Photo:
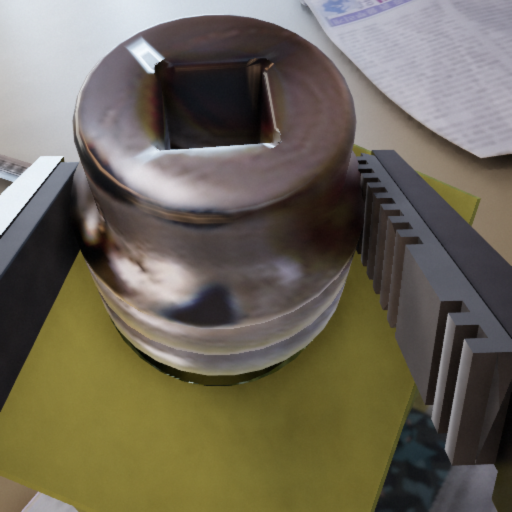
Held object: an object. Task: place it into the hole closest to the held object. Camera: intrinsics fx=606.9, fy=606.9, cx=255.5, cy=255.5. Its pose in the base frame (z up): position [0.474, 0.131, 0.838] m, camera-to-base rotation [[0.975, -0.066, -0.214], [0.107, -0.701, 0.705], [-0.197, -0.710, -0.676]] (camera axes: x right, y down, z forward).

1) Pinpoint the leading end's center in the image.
(222, 260)
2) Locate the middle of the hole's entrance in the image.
(220, 265)
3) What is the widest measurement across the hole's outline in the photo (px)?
237 px
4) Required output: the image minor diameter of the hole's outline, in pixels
231 px
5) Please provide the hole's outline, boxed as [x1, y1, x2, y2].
[99, 153, 336, 386]
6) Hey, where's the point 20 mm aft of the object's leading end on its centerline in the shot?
(219, 191)
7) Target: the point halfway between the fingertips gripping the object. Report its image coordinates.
(220, 191)
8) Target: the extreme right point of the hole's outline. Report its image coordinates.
(336, 267)
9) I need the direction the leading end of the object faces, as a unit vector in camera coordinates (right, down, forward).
[-0.02, 0.52, 0.86]
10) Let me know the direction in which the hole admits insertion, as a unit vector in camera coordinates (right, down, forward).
[-0.10, 0.19, 0.98]
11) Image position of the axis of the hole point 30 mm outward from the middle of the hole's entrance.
(227, 228)
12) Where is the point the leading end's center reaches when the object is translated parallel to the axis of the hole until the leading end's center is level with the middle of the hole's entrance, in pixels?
(220, 269)
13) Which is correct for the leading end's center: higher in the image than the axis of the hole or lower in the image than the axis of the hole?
lower
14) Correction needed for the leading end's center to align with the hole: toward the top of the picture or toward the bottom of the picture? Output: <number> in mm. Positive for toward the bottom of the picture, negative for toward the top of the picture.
-0.8
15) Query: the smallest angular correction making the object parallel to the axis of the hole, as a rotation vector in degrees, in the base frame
[19, 6, -3]
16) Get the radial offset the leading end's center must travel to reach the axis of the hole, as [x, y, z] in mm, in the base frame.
[-0.1, 0.6, 0.5]
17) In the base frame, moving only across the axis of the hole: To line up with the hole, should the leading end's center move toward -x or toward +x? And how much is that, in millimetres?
-x, 0.1 mm
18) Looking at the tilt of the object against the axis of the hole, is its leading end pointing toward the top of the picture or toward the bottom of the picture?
down
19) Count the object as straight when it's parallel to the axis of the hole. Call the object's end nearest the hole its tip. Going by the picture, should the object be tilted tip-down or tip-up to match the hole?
tip-up
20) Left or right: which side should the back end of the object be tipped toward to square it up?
Right
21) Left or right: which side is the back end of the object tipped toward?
Left
